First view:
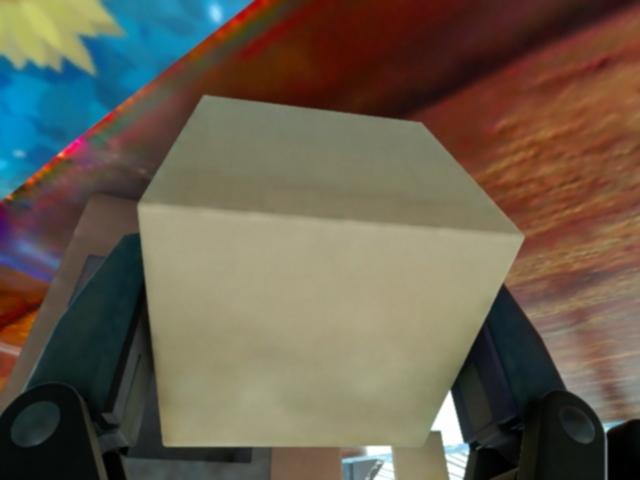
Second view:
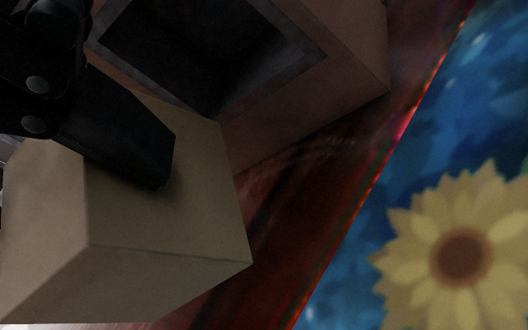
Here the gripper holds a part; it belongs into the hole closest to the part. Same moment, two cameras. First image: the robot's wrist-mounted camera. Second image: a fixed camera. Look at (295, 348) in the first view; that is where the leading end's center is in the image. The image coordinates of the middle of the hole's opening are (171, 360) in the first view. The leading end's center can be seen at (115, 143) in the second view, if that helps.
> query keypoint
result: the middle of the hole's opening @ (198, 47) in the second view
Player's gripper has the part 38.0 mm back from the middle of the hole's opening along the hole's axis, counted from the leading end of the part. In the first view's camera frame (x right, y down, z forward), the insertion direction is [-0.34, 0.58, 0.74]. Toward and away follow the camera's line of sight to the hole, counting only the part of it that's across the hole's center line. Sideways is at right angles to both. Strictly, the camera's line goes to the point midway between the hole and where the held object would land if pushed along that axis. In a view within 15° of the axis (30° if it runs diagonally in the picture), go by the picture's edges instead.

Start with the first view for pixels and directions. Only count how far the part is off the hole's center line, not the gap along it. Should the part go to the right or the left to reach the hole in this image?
The left
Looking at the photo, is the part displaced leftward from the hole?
No
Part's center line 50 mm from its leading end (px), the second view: (126, 263)
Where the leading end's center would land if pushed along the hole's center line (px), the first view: (263, 388)
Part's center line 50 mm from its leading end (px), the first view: (320, 193)
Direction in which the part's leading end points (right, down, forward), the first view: [-0.14, 0.83, 0.54]
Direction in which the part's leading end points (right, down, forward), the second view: [-0.24, -0.83, 0.51]
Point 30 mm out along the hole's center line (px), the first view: (179, 323)
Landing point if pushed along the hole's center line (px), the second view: (142, 78)
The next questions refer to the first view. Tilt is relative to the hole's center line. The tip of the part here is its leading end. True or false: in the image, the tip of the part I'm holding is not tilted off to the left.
True
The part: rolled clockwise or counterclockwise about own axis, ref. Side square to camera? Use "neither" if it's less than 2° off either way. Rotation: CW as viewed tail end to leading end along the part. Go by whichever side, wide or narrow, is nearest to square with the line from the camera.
Counterclockwise
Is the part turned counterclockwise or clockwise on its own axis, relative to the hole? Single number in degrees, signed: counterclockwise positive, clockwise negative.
-1
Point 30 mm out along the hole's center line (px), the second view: (181, 100)
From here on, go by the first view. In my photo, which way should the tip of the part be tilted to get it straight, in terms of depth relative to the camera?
Away from the camera
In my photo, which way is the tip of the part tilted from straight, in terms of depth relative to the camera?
Toward the camera
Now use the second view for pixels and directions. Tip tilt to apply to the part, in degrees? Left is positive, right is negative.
-22°
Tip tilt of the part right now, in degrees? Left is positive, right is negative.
+22°
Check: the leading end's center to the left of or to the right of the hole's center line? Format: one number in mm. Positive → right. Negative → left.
-17
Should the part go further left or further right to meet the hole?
right
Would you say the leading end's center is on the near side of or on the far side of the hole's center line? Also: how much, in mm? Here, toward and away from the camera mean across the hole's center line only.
Far side, 29 mm
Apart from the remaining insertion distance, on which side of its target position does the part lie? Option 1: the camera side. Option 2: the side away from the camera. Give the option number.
2
